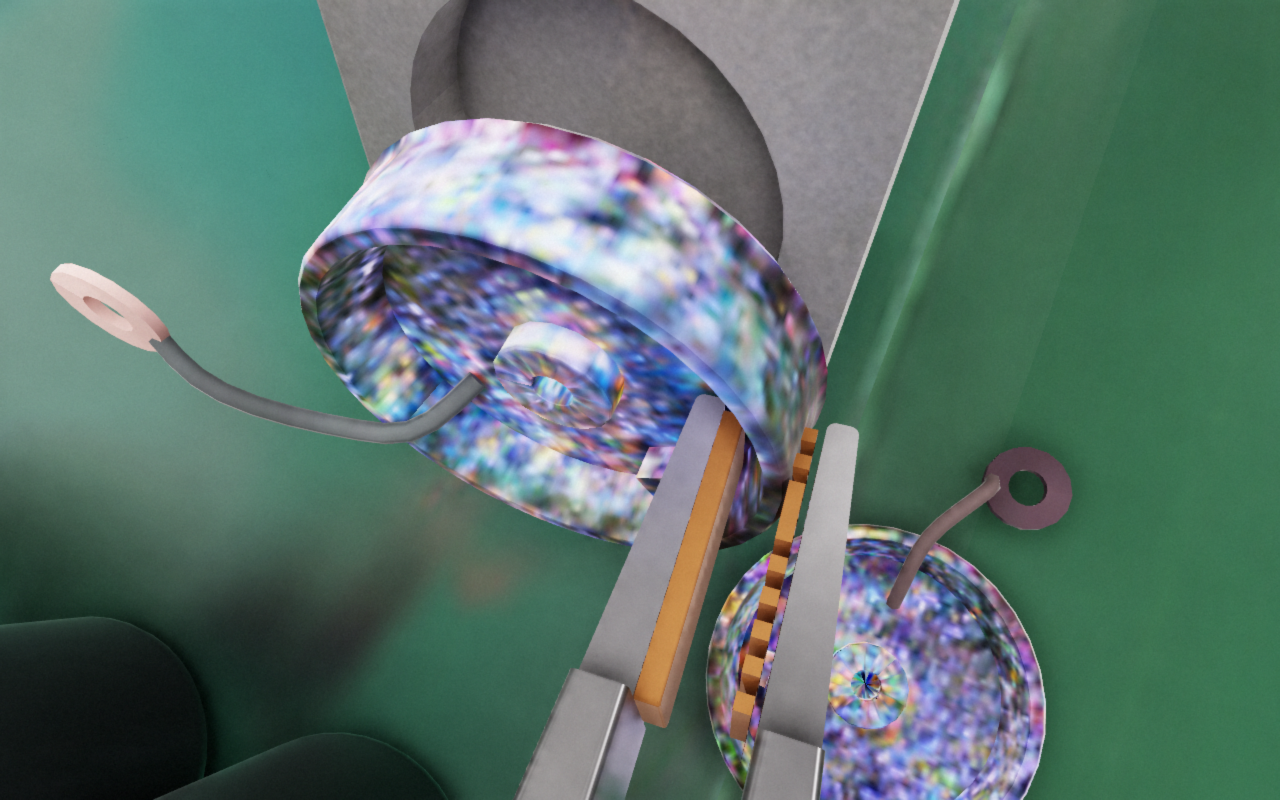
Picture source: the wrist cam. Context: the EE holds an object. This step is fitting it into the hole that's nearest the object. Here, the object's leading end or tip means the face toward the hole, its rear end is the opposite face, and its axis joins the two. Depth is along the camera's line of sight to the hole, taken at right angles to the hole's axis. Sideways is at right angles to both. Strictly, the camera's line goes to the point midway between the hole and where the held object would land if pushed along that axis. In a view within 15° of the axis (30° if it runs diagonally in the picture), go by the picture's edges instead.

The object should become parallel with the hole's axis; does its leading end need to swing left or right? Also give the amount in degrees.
Right, 5°
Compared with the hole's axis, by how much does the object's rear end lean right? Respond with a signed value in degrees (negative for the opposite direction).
5
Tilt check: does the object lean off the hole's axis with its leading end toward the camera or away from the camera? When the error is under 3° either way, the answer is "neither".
neither
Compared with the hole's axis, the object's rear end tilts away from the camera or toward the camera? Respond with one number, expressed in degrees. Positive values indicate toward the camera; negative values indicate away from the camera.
-1
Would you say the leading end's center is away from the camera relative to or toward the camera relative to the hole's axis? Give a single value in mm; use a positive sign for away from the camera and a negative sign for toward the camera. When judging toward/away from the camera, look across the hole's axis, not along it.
-16
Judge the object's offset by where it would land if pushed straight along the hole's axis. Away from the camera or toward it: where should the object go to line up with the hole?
Away from it
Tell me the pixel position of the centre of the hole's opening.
x=586, y=190
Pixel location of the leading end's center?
x=589, y=320
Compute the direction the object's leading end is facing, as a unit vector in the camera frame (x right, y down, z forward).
[0.36, -0.78, 0.50]
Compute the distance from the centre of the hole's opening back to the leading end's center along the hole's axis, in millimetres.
37 mm
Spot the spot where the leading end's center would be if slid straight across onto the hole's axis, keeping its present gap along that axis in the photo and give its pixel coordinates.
x=487, y=314
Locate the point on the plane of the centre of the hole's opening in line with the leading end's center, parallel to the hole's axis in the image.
x=682, y=185
